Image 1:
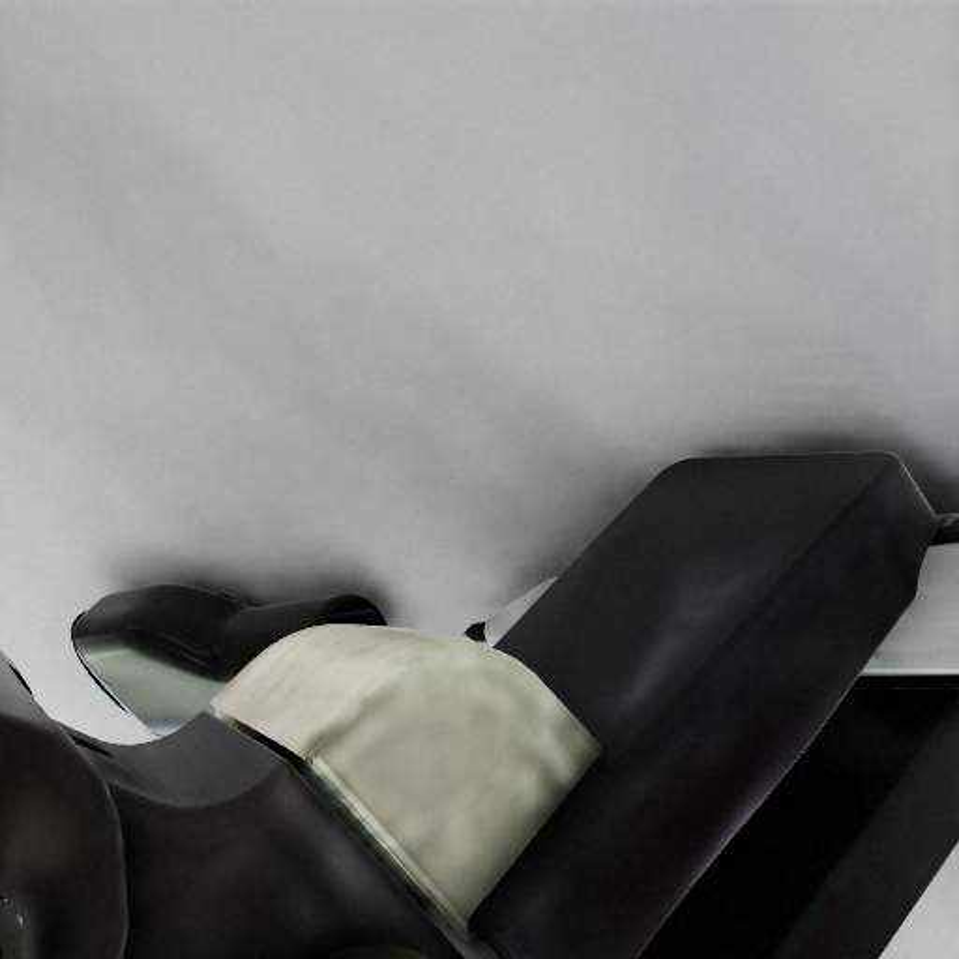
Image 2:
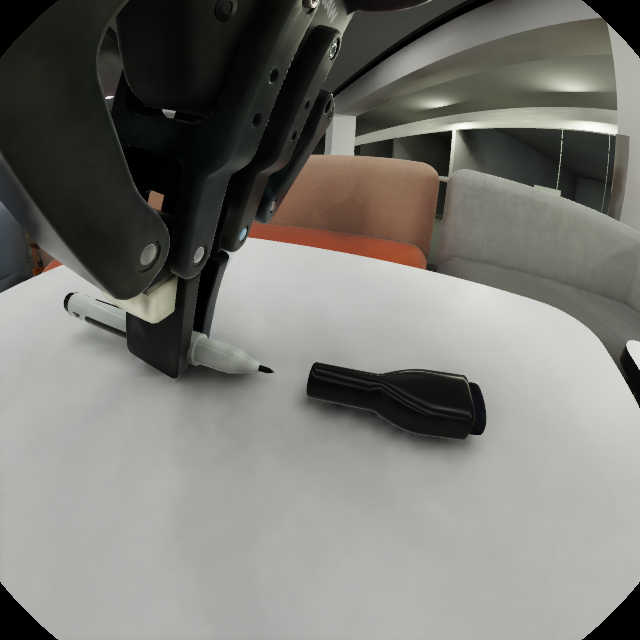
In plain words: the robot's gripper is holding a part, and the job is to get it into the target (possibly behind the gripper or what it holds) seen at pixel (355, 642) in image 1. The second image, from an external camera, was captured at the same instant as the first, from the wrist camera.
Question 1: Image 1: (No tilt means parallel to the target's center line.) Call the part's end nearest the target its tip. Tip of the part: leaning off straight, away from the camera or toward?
Away
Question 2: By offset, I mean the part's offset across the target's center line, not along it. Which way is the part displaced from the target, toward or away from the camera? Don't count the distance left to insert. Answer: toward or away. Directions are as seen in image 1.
away
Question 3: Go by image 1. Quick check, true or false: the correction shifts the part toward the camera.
True
